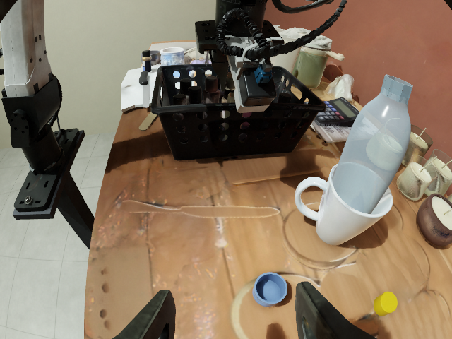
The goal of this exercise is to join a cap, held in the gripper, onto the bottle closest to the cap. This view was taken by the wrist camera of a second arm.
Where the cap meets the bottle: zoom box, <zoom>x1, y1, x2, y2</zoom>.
<zoom>180, 20, 280, 120</zoom>
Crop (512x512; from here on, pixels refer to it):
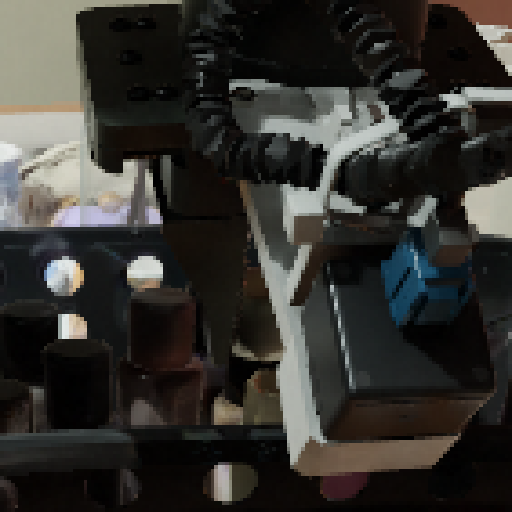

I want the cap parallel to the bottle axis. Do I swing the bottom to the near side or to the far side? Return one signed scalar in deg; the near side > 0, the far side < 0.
3

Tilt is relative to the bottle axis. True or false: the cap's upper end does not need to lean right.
false

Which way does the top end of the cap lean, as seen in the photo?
Left

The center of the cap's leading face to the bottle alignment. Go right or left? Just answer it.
Right

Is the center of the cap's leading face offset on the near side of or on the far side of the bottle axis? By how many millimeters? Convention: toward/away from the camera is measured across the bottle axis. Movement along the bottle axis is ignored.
Can't tell exactly from this view: probably between 8.0 mm to the near side and 4.0 mm to the far side. I'd look again from closer, or from another side.
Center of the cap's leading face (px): (269, 342)
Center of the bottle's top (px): (284, 383)
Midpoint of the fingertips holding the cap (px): (268, 348)
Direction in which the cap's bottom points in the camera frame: [0.00, 0.70, 0.72]
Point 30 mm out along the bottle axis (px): (293, 291)
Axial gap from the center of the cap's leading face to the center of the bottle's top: 12.6 mm
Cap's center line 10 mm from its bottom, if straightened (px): (272, 312)
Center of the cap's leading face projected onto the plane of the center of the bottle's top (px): (266, 380)
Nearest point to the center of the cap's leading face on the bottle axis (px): (288, 345)
